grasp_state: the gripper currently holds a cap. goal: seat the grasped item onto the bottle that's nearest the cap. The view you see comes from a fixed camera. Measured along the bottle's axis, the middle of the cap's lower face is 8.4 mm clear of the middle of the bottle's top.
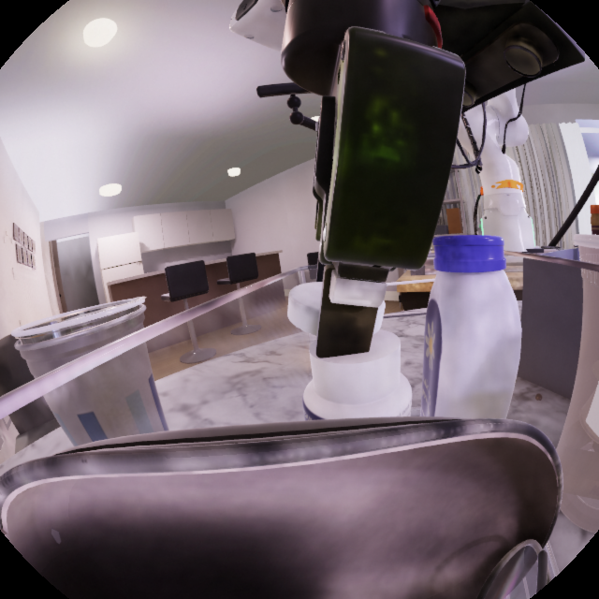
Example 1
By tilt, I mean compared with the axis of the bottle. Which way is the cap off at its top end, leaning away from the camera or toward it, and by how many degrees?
Toward the camera, 7.9°

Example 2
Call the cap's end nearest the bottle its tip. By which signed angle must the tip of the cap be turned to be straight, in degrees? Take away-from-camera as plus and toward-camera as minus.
-7.9°

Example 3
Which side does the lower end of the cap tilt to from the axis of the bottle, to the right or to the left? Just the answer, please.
Left

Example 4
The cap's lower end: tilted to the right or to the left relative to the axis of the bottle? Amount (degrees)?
12.8 degrees left

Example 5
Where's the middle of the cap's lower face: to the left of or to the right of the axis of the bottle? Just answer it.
Left

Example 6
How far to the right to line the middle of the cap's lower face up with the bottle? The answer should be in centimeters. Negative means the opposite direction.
+0.82

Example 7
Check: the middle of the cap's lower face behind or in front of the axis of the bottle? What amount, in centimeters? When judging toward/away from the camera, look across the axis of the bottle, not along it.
1.61 cm behind

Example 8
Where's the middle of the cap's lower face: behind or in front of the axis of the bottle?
Behind
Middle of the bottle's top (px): (354, 343)
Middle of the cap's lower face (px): (334, 317)
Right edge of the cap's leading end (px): (380, 321)
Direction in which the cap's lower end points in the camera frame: [-0.07, 0.94, 0.35]
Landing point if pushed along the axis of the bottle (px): (336, 333)
